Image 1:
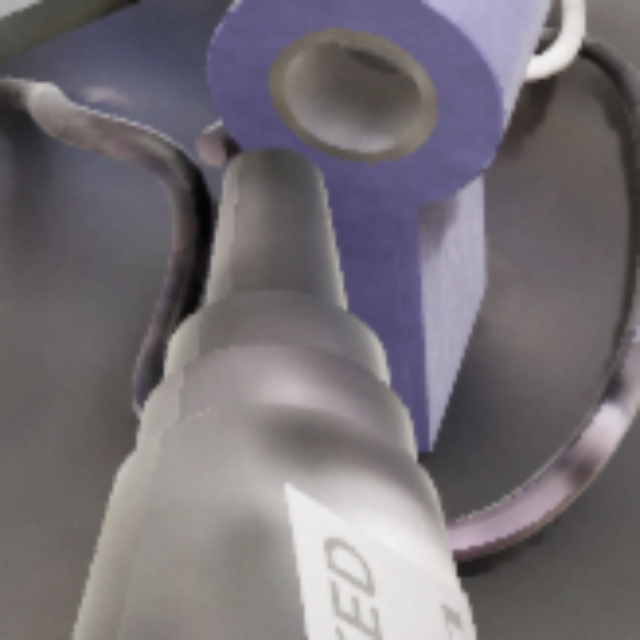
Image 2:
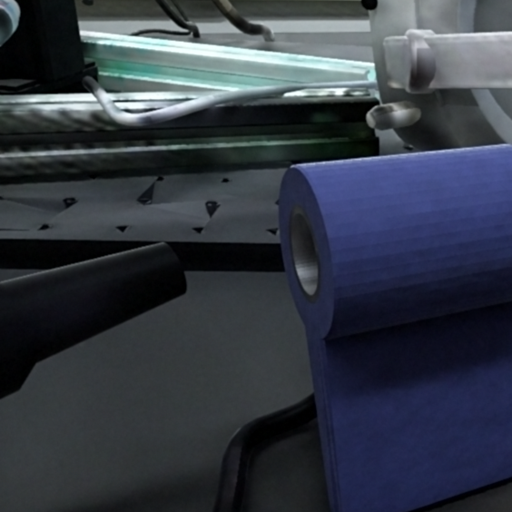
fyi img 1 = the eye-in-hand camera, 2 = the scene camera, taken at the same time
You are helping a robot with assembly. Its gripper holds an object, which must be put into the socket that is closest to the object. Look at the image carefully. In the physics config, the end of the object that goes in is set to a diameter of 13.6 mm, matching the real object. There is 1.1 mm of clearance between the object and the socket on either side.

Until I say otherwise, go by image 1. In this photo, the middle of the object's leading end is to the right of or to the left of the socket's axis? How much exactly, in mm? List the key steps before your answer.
Leading end at [274, 182], socket at [352, 97]
Gap along the axis ≈ 23.2 mm
Pushed straight in, it lands at [324, 93]
Its miss has a component of 26.7 px to the left
Scale that way ≈ 9.08 px/mm
Offset = 26.7 / 9.08 = 2.9 mm
Final answer: left, 2.9 mm
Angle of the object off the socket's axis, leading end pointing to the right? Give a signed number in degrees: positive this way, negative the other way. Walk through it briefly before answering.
Leading end at [274, 182]
50 mm back along its center line: [275, 528]
If it were straight, that would be at [123, 465]
The difference has a component of 165.5 px to the right
At about 11.96 px/mm, that's 165.5 / 11.96 = 13.8 mm
Its tail end leans asin(13.8 / 50) = 16° that way, so its leading end points to the left
Final answer: -16
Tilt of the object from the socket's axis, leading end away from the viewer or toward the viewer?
toward
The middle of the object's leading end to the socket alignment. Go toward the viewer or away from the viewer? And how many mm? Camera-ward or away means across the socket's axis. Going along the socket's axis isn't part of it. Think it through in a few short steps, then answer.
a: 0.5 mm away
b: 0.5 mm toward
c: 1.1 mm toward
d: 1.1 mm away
Image 1: leading end at [274, 182], socket at [352, 97]
Image 2: leading end at [173, 268], socket at [304, 254]
Let g be the gap along the axis, d the offset away from image 1's camera, and s the offset to the right in image 1
s ≈ -2.9 mm
In image 1 it looks 12.6 mm out along the axis: 0.5 g + 0.87 d + 0.01 s = 12.6
In image 2 it looks 23.2 mm out along the axis: 0.96 g + 0.18 d - 0.2 s = 23.2
Solving: g = 23.4 mm, d = 1.1 mm
Final answer: c
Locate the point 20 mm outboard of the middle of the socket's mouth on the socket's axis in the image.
[312, 172]
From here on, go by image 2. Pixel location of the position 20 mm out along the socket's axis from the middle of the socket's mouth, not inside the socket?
[195, 270]
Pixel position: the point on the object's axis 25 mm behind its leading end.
[25, 322]
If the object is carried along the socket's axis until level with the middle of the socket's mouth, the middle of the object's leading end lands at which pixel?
[298, 249]
